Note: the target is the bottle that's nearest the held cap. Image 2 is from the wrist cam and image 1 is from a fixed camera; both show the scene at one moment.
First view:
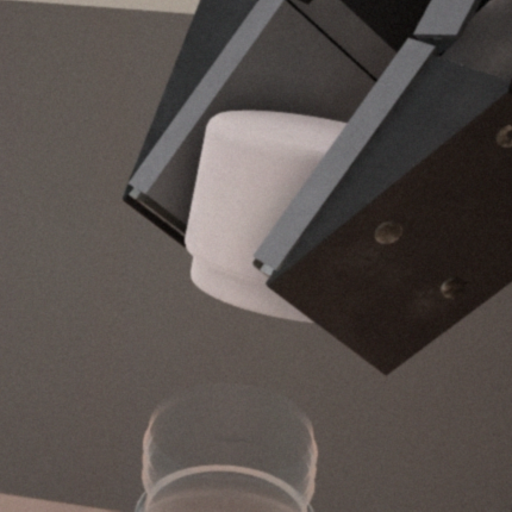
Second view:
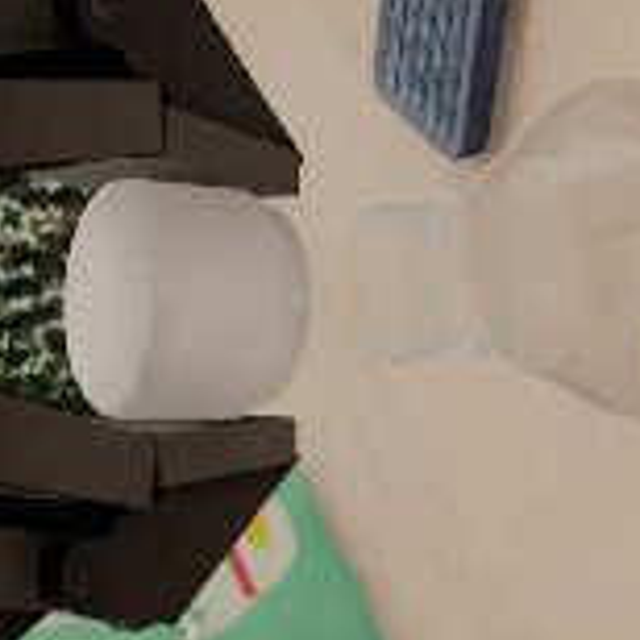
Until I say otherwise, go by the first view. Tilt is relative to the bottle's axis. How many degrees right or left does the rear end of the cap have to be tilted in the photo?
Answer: 6° left.
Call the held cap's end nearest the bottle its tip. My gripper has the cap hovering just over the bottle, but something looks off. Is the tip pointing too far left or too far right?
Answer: Too far left.
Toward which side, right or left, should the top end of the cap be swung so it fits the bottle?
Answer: left
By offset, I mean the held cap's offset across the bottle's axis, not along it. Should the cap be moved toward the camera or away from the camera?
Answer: toward the camera
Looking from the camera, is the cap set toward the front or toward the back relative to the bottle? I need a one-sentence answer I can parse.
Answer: It is set toward the back.
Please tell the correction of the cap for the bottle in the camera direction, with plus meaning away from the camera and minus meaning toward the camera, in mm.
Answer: -4 mm
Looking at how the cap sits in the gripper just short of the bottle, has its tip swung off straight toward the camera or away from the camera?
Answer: Its tip has swung 15° toward the camera.
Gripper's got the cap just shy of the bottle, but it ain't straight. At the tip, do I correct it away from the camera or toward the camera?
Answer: Away
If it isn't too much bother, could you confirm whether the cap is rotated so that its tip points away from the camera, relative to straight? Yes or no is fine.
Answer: No
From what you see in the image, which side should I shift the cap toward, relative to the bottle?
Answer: The left
